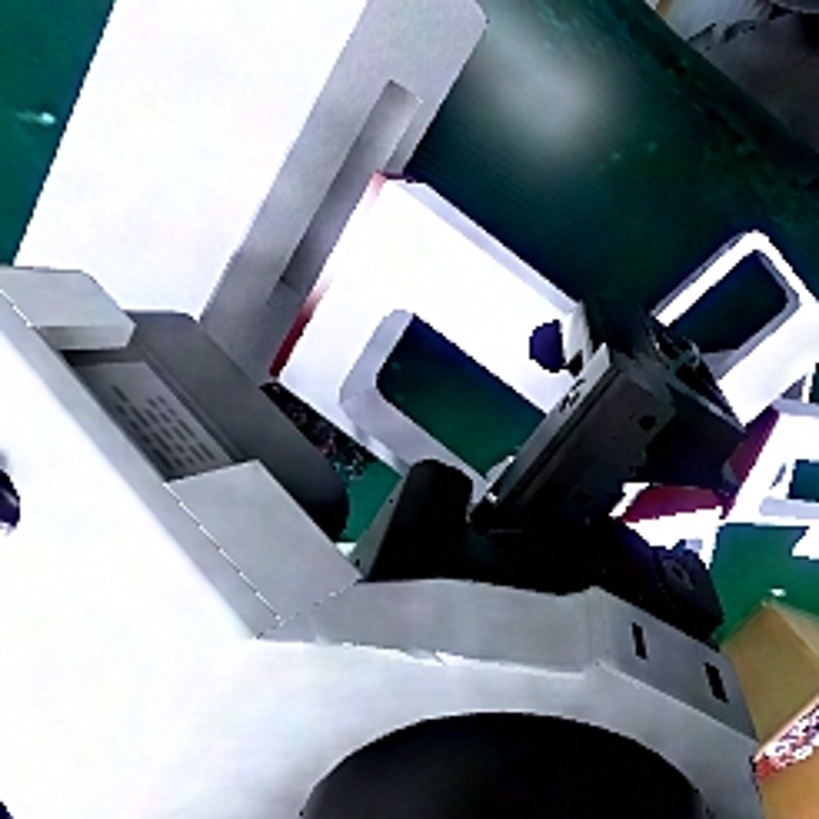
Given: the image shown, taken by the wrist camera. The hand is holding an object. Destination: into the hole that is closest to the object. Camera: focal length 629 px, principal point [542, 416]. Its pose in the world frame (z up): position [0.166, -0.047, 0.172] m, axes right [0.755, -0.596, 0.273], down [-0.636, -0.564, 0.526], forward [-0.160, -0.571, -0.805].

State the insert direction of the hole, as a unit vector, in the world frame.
[-0.21, 0.82, -0.54]
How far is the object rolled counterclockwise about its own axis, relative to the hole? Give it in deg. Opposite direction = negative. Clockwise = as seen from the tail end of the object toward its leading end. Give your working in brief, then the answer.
Across its leading end, its midline runs from [288, 364] to [394, 173]
Matched to the hole, that would run from [283, 366] to [398, 174]
So it's rolled about 5° counterclockwise
Answer: 5
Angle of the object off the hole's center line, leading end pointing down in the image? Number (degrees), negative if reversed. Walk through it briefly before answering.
Leading end at [337, 276]
50 mm back along its center line: [478, 388]
If it were straight, that would be at [481, 385]
The difference has a component of 3.2 px down in the image
At about 3.61 px/mm, that's 3.2 / 3.61 = 0.9 mm
Its tail end leans asin(0.9 / 50) = 1° that way, so its leading end points up in the image
Answer: -1
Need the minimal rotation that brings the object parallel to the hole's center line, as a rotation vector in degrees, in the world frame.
[1, 1, 1]
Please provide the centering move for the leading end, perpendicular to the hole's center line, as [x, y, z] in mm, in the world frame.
[16.5, 2.4, -2.9]
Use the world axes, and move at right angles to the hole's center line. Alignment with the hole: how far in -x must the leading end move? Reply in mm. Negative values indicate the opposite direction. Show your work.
Move down in the image ≈ -16.8 mm, along [-0.97, -0.10, 0.23]
Move away from the camera ≈ -1.2 mm, along [-0.13, -0.57, -0.81]
x: -16.8 × -0.97 + -1.2 × -0.13 = 16.5 mm
Answer: -16.5
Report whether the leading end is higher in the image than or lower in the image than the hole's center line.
lower
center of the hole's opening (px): [343, 203]
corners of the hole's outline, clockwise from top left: [389, 78], [422, 100], [307, 301], [263, 307]
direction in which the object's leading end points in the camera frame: [-0.78, -0.62, 0.01]
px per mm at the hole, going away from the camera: 1.7
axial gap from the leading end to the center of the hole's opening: 10.2 mm
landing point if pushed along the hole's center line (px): [308, 253]
